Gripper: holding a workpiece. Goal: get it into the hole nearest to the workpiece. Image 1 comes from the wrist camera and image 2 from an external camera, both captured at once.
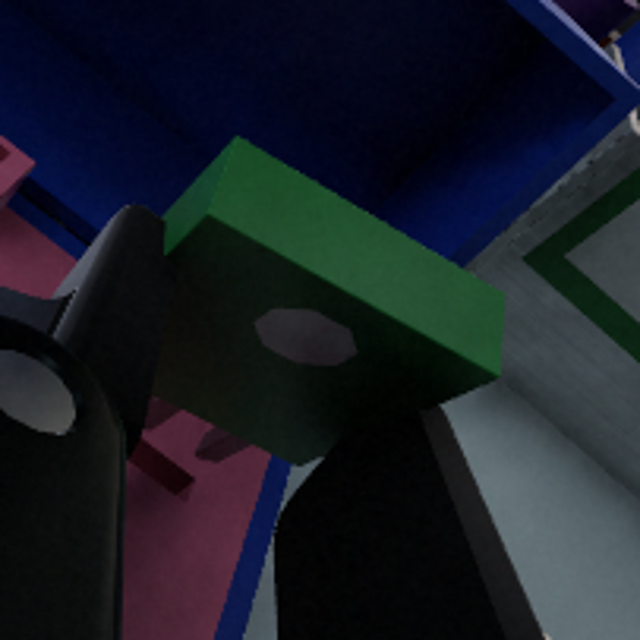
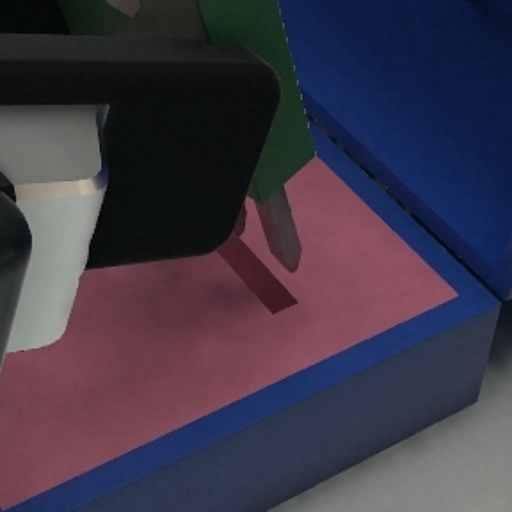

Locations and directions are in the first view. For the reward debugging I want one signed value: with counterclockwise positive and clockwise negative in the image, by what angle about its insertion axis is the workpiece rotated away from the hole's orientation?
11°
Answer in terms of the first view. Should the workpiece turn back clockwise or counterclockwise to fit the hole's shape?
clockwise
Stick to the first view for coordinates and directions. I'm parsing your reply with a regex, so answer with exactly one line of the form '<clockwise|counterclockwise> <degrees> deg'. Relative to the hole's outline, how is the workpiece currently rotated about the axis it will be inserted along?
counterclockwise 11 deg
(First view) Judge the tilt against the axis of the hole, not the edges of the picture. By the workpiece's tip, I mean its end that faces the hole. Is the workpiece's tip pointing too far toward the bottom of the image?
No
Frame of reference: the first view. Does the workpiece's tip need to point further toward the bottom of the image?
Yes
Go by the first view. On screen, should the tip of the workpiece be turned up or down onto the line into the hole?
down
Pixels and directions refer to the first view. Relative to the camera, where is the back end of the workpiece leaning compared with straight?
Toward the camera
